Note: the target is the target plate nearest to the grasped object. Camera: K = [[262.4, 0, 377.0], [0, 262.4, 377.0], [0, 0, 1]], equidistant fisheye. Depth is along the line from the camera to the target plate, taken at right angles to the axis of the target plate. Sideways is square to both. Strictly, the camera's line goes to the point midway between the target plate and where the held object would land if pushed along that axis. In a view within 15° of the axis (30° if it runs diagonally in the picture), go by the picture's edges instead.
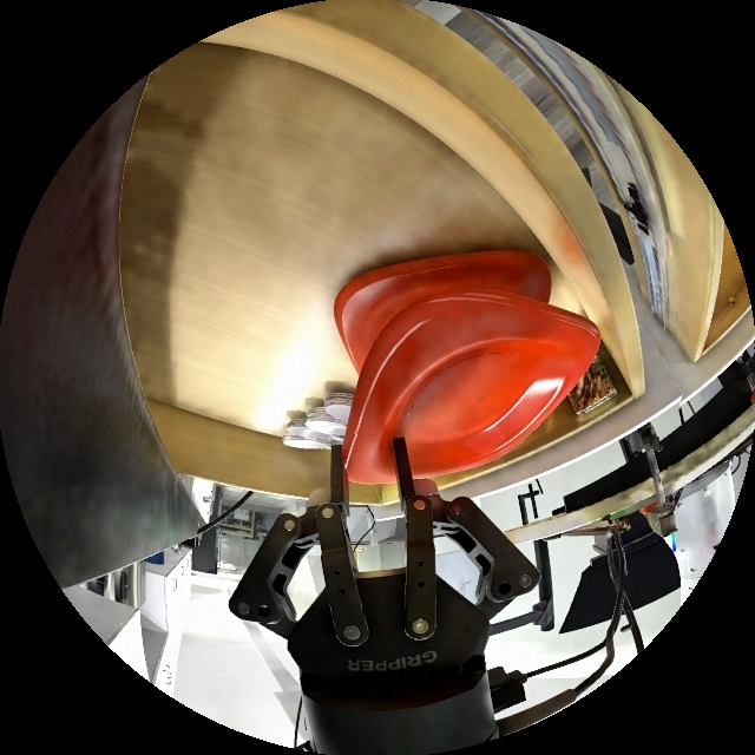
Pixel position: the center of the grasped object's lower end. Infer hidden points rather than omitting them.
(470, 401)

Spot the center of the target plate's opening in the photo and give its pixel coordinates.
(451, 350)

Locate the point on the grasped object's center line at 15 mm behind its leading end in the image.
(480, 421)

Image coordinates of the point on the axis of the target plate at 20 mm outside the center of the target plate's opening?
(457, 370)

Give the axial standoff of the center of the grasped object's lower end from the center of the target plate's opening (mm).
56 mm

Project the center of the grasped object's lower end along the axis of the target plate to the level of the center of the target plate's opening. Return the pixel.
(450, 334)

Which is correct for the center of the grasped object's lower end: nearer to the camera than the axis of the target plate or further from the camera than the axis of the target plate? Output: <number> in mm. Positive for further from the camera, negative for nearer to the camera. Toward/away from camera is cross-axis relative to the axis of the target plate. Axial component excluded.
-18

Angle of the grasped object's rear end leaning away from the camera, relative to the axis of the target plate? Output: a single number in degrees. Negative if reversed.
-2
